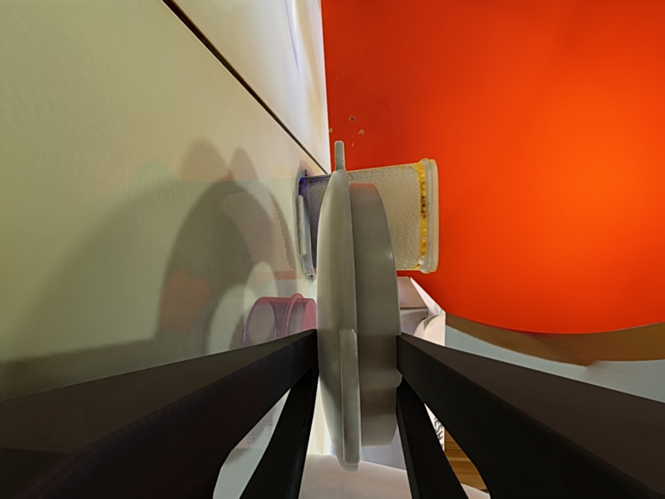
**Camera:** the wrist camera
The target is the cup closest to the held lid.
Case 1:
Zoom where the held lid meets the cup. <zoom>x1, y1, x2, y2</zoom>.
<zoom>100, 140, 390, 430</zoom>
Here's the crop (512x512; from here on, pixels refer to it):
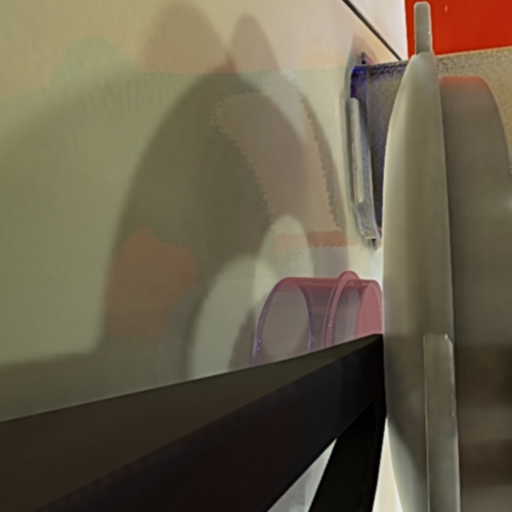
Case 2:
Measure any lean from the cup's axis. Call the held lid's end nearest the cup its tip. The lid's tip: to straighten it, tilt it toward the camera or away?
Away, by 7°.
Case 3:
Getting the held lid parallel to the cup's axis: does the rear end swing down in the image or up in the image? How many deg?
Down, 1°
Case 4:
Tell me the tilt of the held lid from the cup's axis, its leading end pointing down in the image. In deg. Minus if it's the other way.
1
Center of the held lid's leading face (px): (396, 283)
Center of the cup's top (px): (373, 344)
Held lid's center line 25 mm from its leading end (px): (475, 282)
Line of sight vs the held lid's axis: 87°
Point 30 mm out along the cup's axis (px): (469, 345)
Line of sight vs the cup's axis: 77°
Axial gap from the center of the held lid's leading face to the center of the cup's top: 7.8 mm
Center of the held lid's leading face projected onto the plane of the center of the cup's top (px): (372, 284)
